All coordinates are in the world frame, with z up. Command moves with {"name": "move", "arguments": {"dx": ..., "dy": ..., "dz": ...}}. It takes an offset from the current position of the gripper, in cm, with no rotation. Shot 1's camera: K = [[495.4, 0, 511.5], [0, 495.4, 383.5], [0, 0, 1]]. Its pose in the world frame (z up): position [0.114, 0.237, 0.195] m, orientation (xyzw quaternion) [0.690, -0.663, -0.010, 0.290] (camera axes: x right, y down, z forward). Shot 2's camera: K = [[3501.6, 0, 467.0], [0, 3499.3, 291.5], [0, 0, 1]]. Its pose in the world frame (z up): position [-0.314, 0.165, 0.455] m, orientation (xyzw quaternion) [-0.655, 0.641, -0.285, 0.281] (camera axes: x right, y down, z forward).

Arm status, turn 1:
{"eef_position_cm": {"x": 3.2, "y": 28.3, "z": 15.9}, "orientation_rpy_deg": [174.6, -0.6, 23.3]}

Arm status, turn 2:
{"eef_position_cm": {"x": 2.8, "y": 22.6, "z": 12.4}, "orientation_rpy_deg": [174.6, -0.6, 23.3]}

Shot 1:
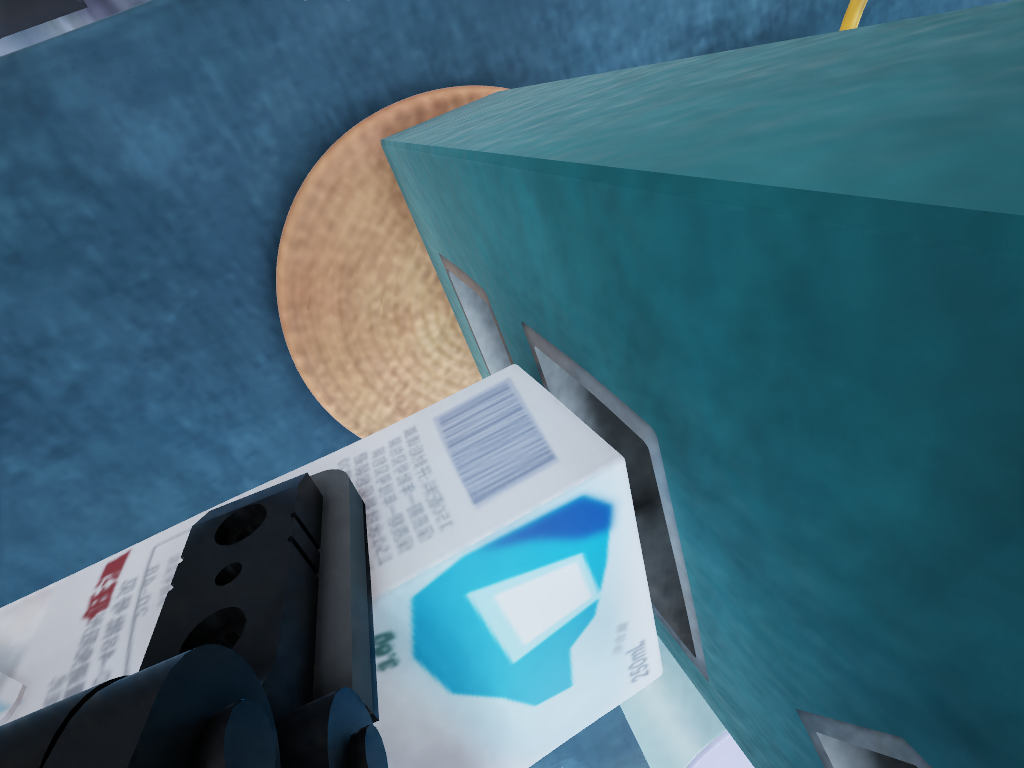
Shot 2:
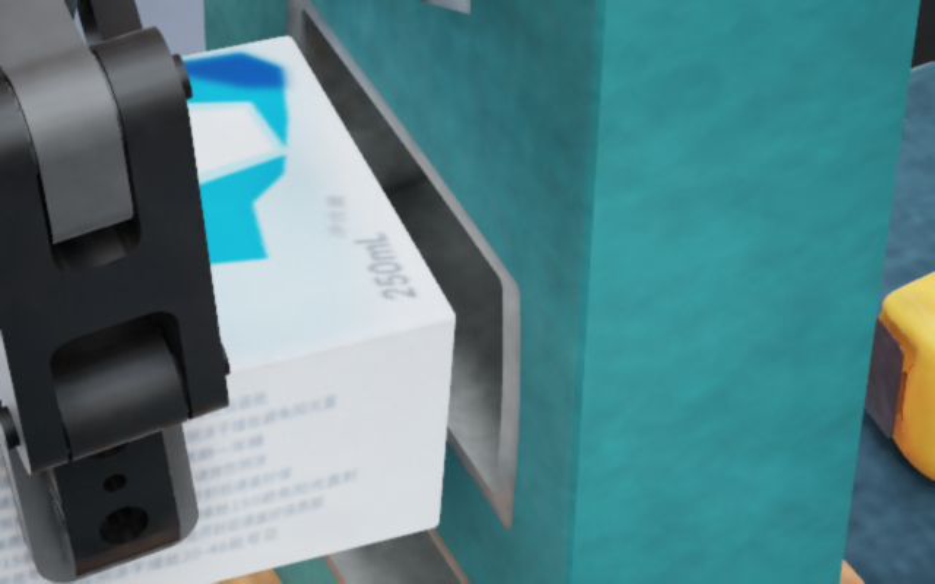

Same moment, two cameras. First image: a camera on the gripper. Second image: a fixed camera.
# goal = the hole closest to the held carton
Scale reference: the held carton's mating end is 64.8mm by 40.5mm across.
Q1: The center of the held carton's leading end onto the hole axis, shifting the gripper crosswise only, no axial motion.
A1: {"name": "move", "arguments": {"dx": 0.2, "dy": 0.1, "dz": 0.1}}
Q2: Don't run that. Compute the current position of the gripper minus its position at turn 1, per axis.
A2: {"x": -0.4, "y": -5.7, "z": -3.5}
